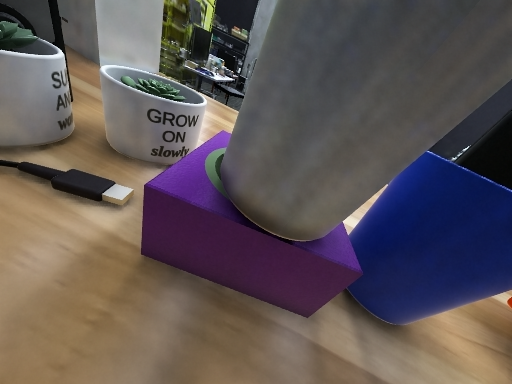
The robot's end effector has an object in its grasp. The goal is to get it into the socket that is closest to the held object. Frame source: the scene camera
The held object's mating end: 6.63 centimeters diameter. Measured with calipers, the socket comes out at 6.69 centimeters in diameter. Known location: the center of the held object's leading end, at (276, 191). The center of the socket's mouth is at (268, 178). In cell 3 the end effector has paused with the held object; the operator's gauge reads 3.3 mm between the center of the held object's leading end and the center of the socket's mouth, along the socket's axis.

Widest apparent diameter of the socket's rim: 110 px
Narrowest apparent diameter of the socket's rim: 50 px
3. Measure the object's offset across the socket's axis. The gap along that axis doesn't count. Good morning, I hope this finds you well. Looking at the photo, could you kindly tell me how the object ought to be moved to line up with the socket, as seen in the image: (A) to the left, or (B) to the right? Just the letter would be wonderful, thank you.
A
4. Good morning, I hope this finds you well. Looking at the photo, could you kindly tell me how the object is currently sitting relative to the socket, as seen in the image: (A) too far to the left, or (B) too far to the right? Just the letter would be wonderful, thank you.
B
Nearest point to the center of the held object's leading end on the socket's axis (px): (270, 174)
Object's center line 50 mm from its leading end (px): (339, 98)
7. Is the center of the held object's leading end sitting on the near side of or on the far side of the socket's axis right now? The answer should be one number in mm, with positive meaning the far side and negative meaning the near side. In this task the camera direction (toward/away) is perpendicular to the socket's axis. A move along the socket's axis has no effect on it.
-16
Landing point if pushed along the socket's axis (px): (274, 196)
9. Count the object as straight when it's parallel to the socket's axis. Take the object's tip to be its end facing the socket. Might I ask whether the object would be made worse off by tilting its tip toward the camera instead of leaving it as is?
No
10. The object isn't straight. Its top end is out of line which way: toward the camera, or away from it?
toward
